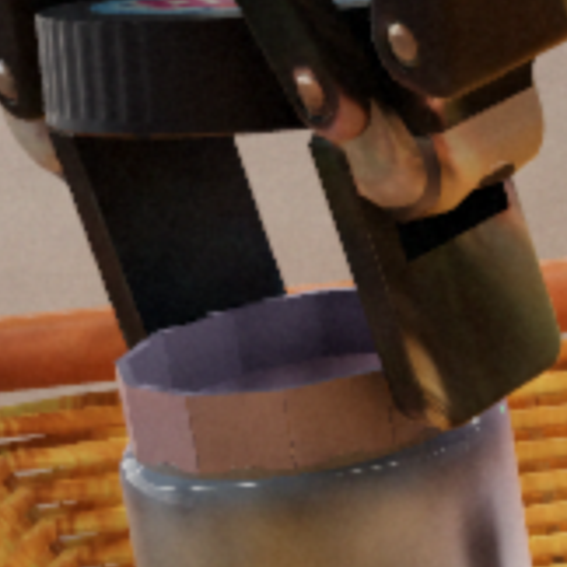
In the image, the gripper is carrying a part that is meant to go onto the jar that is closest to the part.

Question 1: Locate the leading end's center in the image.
(267, 105)
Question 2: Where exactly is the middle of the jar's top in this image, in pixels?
(300, 335)
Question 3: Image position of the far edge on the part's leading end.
(262, 82)
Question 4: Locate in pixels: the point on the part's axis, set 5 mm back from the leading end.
(263, 65)
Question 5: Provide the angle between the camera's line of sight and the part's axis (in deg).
83
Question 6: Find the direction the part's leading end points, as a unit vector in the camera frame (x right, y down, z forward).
[0.05, 0.99, 0.15]
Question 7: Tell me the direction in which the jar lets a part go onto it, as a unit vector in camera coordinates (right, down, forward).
[0.10, 0.97, 0.21]
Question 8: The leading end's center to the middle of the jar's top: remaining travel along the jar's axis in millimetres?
29.6 mm
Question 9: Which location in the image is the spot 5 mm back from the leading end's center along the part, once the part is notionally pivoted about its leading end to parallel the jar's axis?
(260, 66)
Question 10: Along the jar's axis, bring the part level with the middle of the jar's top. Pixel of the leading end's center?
(302, 333)
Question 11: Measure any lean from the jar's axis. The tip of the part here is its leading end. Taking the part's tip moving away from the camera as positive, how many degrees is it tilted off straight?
-3°
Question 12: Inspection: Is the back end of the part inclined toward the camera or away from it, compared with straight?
The back end is inclined 3° away from the camera.
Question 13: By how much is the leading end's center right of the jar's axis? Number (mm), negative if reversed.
0.3
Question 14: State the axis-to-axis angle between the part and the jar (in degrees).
5
